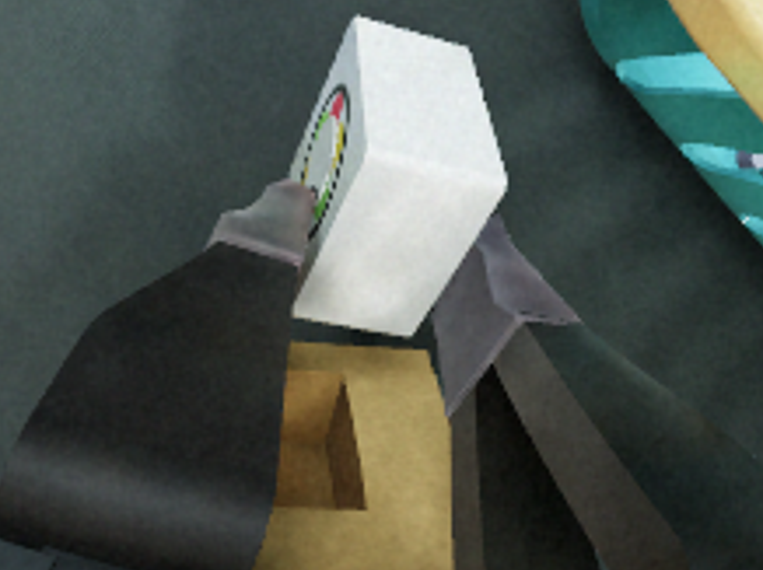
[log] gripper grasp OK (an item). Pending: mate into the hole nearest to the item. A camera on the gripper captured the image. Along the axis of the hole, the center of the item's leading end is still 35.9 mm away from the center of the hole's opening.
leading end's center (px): (344, 250)
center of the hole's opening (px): (297, 433)
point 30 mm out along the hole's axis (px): (324, 314)
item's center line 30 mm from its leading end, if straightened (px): (378, 100)

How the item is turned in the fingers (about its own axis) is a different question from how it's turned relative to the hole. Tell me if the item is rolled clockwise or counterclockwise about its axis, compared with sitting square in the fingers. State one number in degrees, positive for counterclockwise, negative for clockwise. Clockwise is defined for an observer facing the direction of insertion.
5.0

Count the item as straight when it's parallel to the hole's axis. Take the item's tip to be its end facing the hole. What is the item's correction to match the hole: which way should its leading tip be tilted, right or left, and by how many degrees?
Right, 10.4 degrees

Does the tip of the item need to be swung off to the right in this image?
Yes.

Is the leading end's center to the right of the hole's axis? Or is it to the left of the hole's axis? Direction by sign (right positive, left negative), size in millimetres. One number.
1.0

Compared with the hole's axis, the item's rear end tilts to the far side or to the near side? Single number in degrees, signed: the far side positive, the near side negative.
-11.9

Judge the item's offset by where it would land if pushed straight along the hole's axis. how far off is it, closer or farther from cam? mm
farther, 12.4 mm
